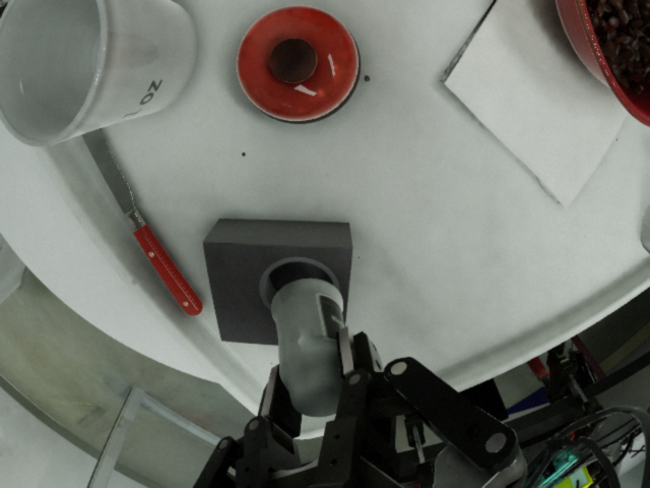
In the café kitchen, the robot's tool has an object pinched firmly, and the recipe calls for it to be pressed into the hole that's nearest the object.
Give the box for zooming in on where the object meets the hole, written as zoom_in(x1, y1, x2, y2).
zoom_in(210, 210, 430, 430)
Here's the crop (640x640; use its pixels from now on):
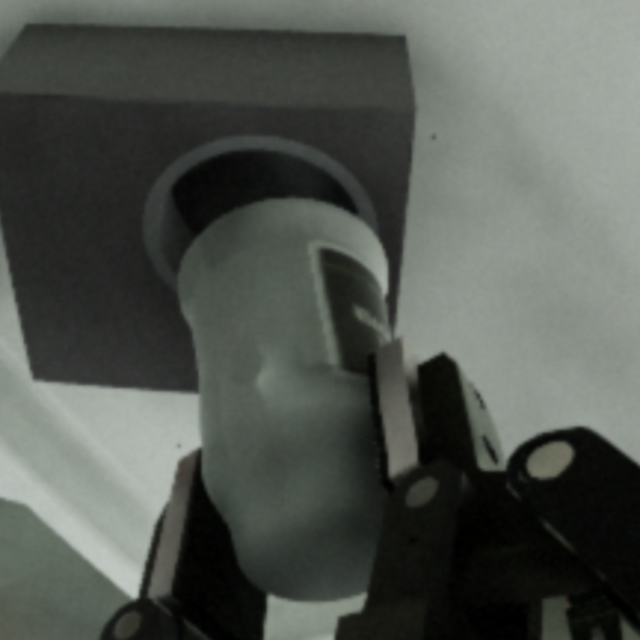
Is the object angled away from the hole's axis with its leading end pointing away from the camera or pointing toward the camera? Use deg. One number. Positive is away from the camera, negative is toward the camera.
-1
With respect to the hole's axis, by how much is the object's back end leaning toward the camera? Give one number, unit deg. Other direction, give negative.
-1
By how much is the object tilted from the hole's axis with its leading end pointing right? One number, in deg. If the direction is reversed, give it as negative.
-9
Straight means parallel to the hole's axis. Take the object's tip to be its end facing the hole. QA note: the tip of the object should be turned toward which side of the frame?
Right
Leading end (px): (282, 279)
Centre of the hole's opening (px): (259, 237)
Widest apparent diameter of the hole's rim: 206 px
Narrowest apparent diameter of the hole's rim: 164 px
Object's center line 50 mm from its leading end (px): (313, 467)
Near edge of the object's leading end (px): (292, 195)
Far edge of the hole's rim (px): (252, 314)
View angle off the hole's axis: 37°
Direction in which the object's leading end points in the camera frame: [-0.14, -0.50, 0.85]
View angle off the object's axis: 42°
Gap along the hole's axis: 11.4 mm
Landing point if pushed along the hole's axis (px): (285, 246)
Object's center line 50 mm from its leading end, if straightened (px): (268, 462)
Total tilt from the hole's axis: 9°
